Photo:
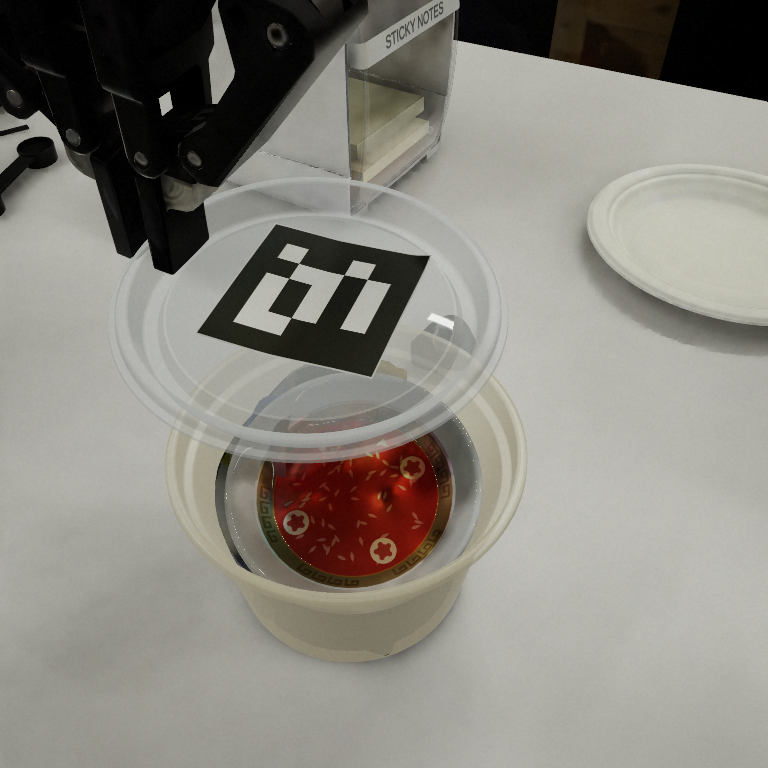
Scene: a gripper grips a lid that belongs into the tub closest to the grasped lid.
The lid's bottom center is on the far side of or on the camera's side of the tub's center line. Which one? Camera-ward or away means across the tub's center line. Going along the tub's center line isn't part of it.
Far side
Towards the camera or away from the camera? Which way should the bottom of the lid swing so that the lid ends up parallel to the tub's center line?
Towards
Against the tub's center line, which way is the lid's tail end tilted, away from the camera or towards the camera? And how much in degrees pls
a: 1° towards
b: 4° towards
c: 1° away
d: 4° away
b
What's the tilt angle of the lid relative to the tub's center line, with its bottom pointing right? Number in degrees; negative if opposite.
-1
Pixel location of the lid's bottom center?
(312, 313)
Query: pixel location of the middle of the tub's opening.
(347, 436)
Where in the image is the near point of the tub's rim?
(360, 592)
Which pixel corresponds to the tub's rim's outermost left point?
(174, 448)
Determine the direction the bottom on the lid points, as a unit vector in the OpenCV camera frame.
[-0.04, 0.64, 0.77]
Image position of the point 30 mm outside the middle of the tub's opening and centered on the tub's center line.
(344, 370)
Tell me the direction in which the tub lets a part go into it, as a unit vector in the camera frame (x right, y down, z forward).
[-0.01, 0.69, 0.73]
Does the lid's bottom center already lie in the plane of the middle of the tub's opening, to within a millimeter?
No
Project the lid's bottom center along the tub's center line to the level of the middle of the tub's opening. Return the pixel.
(317, 379)
